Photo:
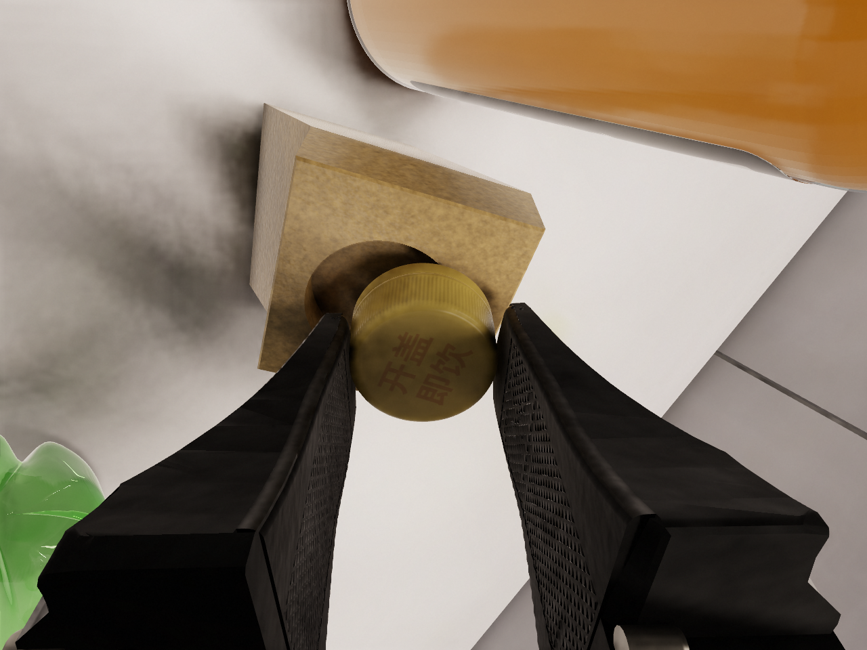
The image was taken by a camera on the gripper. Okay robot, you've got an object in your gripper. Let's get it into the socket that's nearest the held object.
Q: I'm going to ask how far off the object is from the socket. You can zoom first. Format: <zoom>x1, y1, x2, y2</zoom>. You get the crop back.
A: <zoom>210, 80, 610, 480</zoom>
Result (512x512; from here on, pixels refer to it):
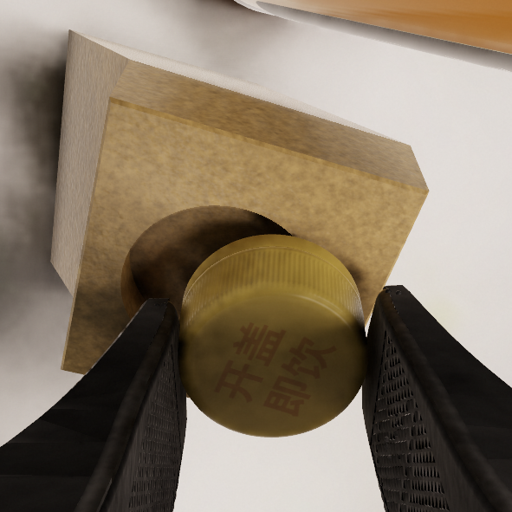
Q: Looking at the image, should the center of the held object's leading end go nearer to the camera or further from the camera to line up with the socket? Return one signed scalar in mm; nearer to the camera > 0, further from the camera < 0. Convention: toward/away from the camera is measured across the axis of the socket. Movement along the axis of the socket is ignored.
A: 1
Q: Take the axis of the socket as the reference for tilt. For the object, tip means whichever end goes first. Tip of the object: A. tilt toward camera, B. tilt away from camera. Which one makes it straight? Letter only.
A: A
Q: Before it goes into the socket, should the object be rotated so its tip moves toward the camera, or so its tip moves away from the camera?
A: It should be rotated so its tip moves toward the camera.
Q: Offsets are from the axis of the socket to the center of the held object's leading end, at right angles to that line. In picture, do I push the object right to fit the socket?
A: No
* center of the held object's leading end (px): (271, 313)
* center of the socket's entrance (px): (219, 293)
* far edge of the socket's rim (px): (217, 369)
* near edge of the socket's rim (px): (221, 205)
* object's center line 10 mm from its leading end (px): (272, 346)
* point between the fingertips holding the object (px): (271, 345)
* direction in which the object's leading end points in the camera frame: [-0.03, -0.55, 0.84]
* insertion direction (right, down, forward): [-0.02, -0.58, 0.82]
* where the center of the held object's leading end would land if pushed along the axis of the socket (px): (271, 301)
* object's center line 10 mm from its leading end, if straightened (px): (271, 348)
